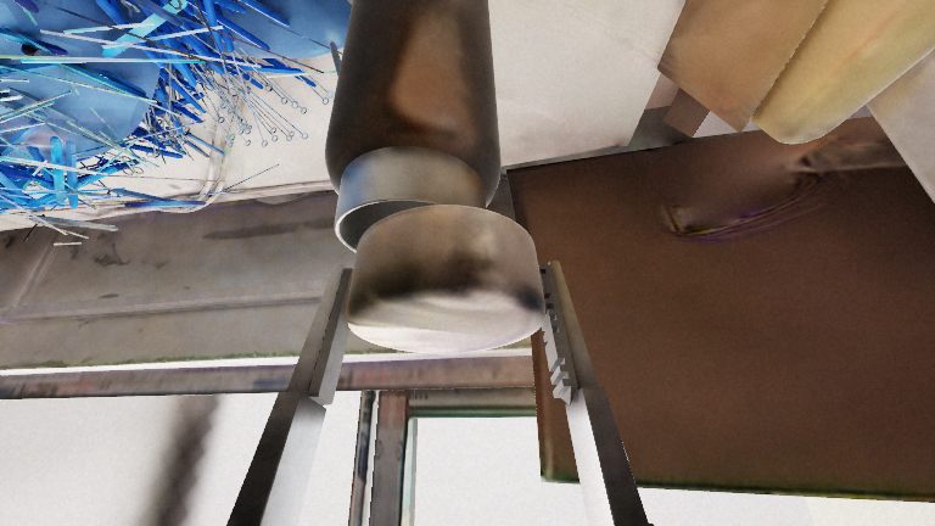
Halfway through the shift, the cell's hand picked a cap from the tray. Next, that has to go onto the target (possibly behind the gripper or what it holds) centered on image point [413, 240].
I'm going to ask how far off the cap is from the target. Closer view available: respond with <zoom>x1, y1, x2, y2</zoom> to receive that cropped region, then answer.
<zoom>220, 110, 620, 510</zoom>
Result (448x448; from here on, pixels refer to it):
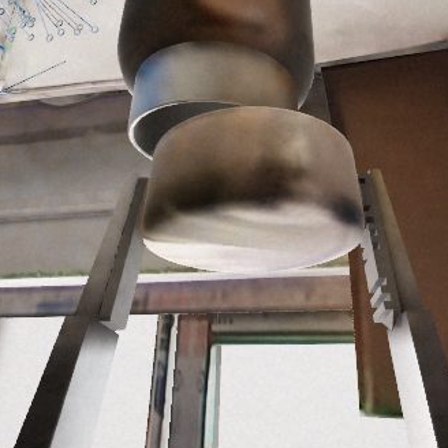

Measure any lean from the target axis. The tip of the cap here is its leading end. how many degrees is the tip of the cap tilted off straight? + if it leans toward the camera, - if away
-8°
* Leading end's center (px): (255, 171)
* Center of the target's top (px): (216, 146)
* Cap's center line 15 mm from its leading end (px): (255, 210)
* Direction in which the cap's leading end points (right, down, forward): [-0.04, -0.86, 0.51]
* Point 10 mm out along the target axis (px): (215, 172)
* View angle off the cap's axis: 59°
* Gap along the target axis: 0.94 cm
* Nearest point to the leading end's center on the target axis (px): (215, 170)
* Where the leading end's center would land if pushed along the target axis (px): (255, 147)
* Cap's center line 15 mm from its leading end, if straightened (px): (255, 212)
